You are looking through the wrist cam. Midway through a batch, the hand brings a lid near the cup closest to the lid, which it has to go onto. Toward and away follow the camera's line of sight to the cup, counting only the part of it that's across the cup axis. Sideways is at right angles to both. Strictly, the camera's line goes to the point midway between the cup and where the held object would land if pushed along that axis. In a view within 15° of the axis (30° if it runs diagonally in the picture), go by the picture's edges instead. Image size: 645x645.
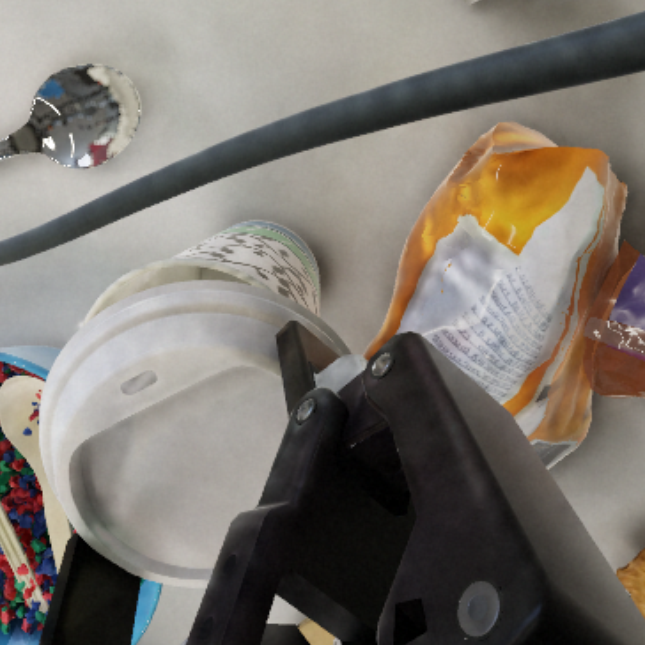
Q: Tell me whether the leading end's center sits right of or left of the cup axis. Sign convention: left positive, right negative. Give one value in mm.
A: -9.8

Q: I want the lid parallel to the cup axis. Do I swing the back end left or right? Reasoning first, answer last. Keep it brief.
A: Leading end at (206, 429)
10 mm back along its center line: (205, 454)
If it were straight, that would be at (196, 449)
The difference has a component of 10.8 px right
At about 3.84 px/mm, that's 10.8 / 3.84 = 2.8 mm
Its back end leans asin(2.8 / 10) = 16° that way, so its leading end points left
Answer: Left

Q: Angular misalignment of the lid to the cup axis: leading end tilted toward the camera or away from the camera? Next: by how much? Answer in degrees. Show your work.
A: Leading end at (206, 429)
10 mm back along its center line: (205, 454)
If it were straight, that would be at (196, 449)
The difference has a component of 0.4 px away from the camera
At about 3.31 px/mm, that's 0.4 / 3.31 = 0.1 mm
Its back end leans asin(0.1 / 10) = 1° that way, so its leading end points toward the camera
Answer: Toward, 1°

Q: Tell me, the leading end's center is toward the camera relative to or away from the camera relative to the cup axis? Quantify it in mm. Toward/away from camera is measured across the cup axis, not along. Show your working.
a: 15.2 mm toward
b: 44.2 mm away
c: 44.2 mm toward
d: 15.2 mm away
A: Leading end at (206, 429), cup at (193, 384)
Gap along the axis ≈ 40.0 mm
Pushed straight on, it lands at (238, 364)
Its miss has a component of 40.4 px toward the camera
Scale that way ≈ 2.66 px/mm
Offset = 40.4 / 2.66 = 15.2 mm
Answer: a
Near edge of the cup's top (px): (252, 277)
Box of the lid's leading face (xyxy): [40, 280, 370, 557]
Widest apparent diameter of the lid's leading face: 331 px
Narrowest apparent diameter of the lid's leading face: 277 px
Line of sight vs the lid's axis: 39°
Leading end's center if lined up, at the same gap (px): (153, 452)
